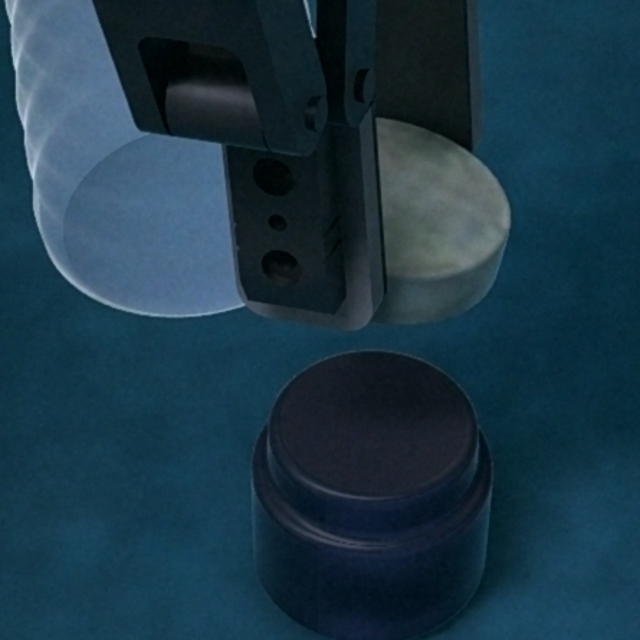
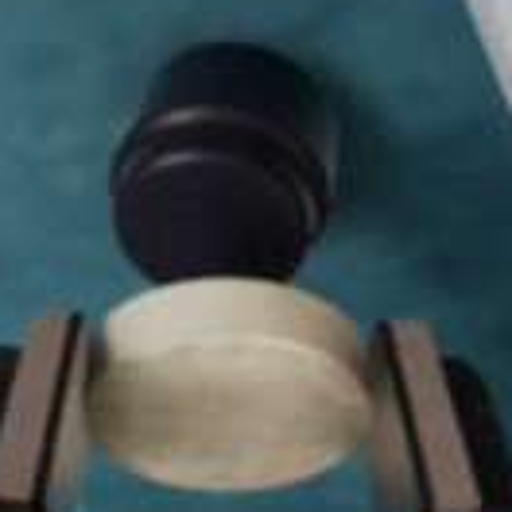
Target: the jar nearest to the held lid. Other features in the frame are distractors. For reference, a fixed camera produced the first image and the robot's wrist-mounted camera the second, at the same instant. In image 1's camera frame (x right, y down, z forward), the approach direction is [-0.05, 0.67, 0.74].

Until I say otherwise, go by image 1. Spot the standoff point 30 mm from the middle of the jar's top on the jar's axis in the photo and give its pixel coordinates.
(377, 293)

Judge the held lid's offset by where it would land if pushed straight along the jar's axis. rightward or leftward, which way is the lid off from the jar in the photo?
leftward

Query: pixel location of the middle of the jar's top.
(373, 421)

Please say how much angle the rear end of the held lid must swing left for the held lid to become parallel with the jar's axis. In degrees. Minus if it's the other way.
10

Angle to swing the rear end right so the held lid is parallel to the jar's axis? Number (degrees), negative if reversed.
-10

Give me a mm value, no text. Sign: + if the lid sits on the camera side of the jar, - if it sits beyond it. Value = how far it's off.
-8.5

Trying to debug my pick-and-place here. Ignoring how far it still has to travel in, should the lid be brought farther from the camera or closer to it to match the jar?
Closer

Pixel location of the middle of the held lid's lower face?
(374, 243)

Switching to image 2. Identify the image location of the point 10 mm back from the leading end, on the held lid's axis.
(226, 423)

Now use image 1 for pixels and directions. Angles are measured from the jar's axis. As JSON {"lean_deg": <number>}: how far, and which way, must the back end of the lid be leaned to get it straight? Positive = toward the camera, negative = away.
{"lean_deg": 6}

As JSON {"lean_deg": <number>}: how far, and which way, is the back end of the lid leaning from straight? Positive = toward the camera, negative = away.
{"lean_deg": -6}

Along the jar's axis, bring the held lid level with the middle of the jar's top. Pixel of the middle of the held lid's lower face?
(370, 383)

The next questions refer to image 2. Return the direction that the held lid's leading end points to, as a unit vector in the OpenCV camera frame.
[-0.01, -0.61, 0.79]

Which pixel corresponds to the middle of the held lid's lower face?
(226, 365)

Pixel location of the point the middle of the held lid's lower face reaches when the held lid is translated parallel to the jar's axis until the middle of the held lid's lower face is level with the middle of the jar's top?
(255, 225)

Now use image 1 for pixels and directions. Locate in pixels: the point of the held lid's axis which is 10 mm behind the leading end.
(386, 194)

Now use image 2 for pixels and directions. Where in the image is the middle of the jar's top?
(208, 235)

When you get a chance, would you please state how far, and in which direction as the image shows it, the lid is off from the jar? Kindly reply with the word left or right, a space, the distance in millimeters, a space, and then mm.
right 7.2 mm

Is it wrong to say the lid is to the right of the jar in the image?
No

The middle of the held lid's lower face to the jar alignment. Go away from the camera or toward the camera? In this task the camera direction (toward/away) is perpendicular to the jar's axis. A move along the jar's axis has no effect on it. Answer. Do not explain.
Away

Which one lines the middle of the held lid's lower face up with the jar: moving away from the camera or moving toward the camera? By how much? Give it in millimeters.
Away, 4.5 mm
